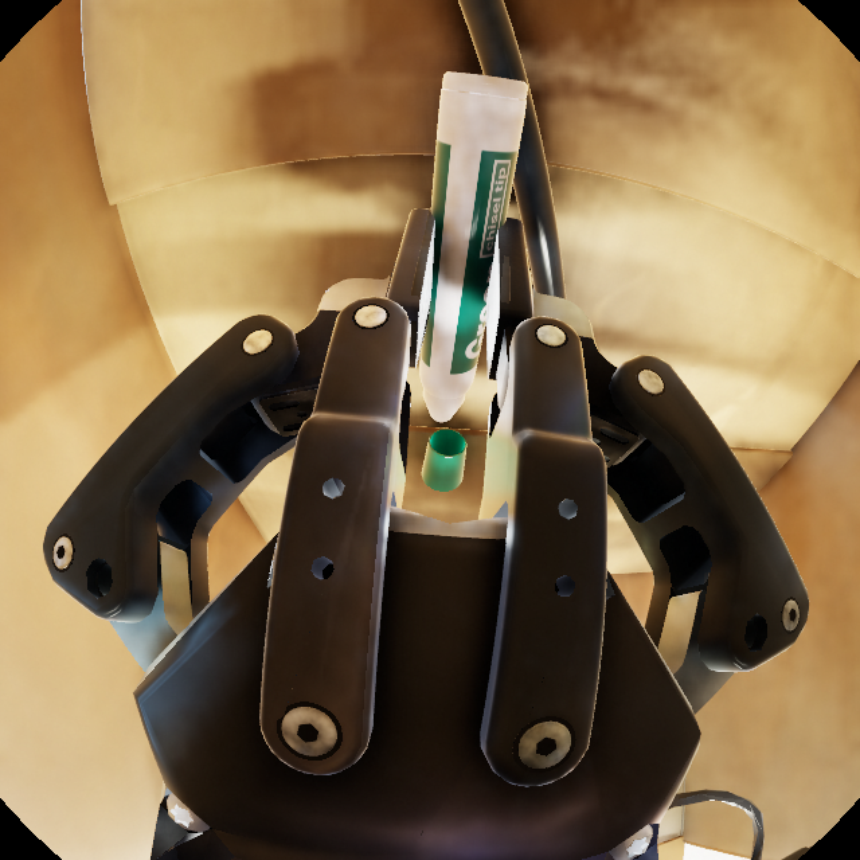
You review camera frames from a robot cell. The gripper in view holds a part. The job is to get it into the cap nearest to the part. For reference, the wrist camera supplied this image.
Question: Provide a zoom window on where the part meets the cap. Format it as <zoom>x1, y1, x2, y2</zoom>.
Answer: <zoom>270, 280, 520, 530</zoom>
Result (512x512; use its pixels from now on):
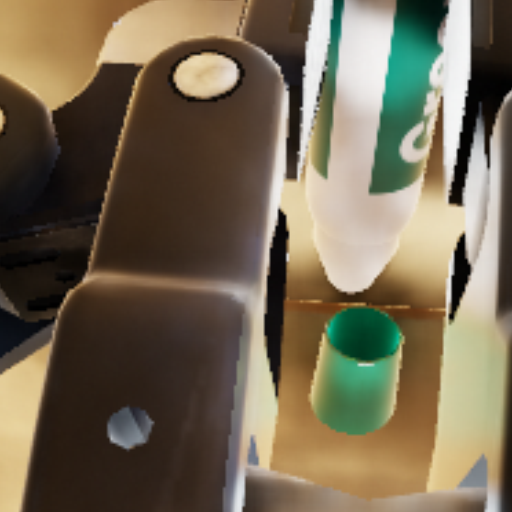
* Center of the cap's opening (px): (363, 333)
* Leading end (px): (350, 274)
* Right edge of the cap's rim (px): (399, 338)
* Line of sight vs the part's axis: 40°
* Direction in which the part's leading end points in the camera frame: [-0.07, 0.61, 0.79]
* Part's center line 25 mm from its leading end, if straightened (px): (365, 160)
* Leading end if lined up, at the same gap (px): (377, 247)
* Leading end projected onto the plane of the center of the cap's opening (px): (339, 361)

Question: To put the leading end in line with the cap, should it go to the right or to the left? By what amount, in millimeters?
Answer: 4.1 mm right

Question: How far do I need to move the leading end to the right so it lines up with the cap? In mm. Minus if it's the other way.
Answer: 4.1

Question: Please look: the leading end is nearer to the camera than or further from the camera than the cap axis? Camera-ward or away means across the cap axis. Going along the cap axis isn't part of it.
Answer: Nearer

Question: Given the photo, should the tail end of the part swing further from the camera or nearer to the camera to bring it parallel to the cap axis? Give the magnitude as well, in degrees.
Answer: 6° further

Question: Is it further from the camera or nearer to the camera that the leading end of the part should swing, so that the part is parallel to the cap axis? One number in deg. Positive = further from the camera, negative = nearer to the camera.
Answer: -6
